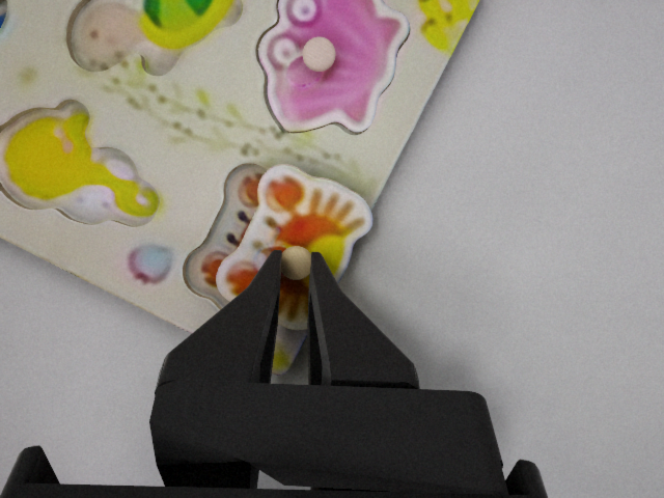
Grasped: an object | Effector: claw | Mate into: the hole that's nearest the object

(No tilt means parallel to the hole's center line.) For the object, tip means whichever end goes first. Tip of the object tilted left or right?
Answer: Left
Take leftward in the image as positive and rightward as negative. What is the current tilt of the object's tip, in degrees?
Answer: 7°
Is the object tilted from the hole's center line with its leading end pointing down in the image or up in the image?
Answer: Up
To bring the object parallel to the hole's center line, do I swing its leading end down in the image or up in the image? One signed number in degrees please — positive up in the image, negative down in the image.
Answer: -14
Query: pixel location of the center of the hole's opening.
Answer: (254, 245)
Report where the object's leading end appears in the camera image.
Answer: (292, 248)
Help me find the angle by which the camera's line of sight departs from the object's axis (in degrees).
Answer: 17
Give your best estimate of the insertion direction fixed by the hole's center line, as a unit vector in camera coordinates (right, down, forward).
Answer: [0.05, -0.05, 1.00]
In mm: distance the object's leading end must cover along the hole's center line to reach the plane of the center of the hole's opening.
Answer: Unclear when looking along the axis: probably 2 to 24 mm. A side view would settle it.
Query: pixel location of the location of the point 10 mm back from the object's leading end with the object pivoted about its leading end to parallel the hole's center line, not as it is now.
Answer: (289, 249)
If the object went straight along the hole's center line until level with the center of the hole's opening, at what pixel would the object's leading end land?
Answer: (296, 246)
